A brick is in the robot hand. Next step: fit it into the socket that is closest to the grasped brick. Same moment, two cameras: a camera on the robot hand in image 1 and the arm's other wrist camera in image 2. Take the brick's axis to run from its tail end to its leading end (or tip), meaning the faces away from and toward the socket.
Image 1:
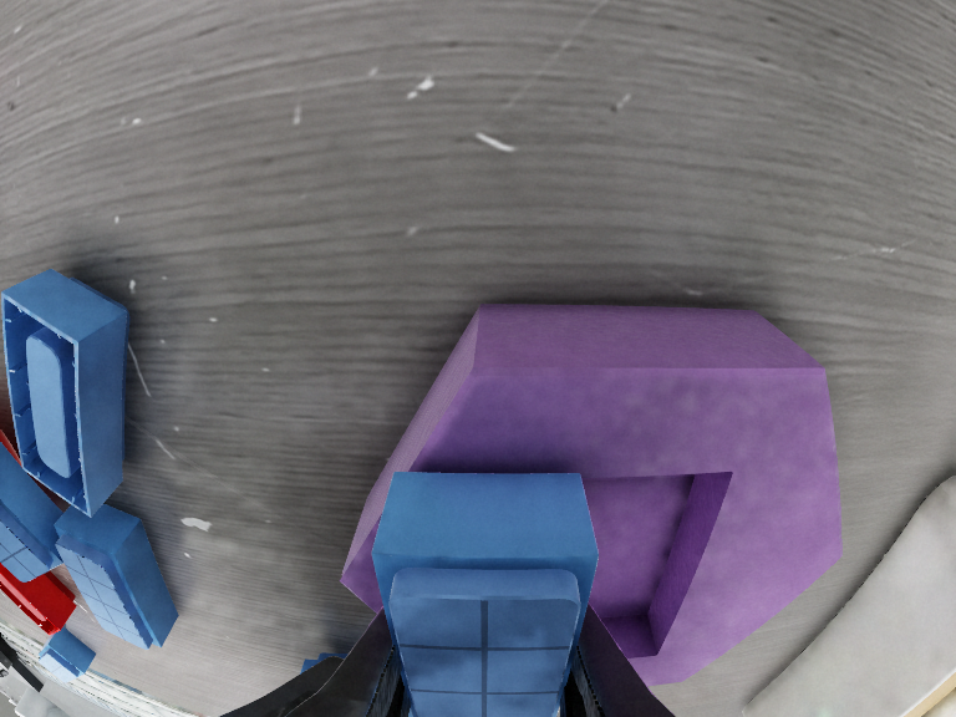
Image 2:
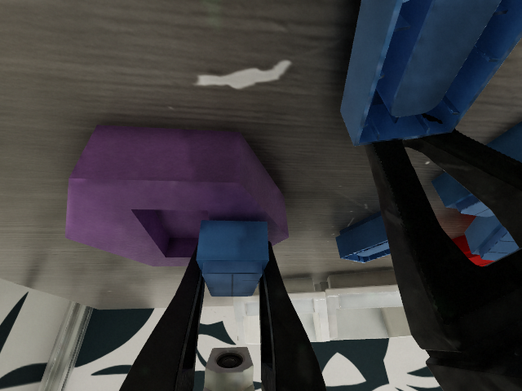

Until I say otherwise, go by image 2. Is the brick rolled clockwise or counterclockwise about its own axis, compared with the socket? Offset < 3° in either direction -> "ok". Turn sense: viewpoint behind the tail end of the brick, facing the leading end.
ok
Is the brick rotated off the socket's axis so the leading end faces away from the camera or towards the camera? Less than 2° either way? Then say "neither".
neither
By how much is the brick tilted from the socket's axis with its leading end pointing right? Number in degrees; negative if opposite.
1
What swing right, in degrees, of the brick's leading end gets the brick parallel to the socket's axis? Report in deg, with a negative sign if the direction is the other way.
-1
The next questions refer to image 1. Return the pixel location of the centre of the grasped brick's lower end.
[486, 590]
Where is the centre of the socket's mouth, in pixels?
[620, 589]
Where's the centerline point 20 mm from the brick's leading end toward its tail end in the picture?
[484, 672]
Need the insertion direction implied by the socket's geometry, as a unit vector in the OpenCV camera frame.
[0.04, -0.43, 0.90]
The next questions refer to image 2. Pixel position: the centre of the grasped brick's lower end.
[233, 244]
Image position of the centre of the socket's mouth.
[182, 238]
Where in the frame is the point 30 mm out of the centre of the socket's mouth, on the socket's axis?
[174, 294]
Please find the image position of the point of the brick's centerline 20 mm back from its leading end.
[232, 279]
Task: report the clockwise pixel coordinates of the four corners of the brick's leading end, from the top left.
[200, 219], [267, 221], [255, 260], [210, 260]
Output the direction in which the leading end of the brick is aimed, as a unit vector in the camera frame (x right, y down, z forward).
[-0.03, -0.84, 0.54]
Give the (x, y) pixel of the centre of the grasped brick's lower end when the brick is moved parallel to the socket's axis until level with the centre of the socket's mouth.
[233, 240]
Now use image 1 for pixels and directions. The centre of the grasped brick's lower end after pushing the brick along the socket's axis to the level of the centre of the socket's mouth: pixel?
[486, 582]
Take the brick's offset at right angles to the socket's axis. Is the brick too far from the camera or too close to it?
Too close to the camera, by 8 mm.
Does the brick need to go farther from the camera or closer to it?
Farther from the camera, by 8 mm.
